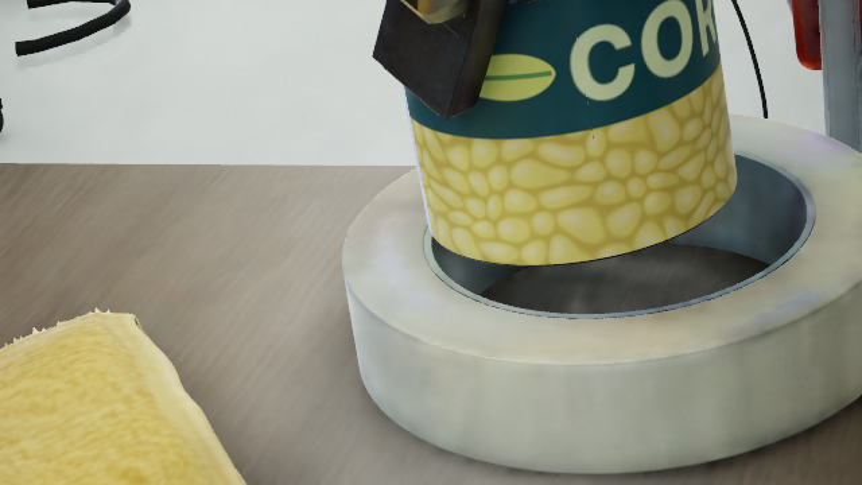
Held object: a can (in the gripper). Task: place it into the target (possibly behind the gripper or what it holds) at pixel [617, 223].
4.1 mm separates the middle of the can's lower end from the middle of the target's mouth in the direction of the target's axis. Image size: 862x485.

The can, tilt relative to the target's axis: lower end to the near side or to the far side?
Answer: Near side

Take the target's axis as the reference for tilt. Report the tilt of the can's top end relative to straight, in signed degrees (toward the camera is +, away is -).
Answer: -3°

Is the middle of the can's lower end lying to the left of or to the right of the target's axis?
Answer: Left

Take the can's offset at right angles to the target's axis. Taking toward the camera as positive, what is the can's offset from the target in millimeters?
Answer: -4.2 mm

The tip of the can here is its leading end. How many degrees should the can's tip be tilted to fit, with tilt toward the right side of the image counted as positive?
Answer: -3°

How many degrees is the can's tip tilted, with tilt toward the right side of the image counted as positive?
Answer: 3°

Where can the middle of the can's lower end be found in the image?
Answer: [581, 199]

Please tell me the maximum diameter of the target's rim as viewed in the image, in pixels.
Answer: 378 px

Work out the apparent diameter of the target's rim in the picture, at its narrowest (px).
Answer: 166 px

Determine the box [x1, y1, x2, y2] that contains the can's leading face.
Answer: [429, 138, 737, 268]

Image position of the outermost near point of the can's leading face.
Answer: [587, 264]

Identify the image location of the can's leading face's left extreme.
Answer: [428, 223]

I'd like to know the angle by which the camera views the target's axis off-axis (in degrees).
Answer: 64 degrees

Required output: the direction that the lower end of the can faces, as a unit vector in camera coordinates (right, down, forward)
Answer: [0.17, 0.90, 0.39]

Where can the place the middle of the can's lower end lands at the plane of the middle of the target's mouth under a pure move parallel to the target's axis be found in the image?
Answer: [583, 217]

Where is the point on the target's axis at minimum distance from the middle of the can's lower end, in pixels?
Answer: [615, 205]

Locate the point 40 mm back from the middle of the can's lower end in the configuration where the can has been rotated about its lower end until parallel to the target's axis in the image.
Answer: [562, 17]

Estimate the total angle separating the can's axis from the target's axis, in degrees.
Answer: 4 degrees
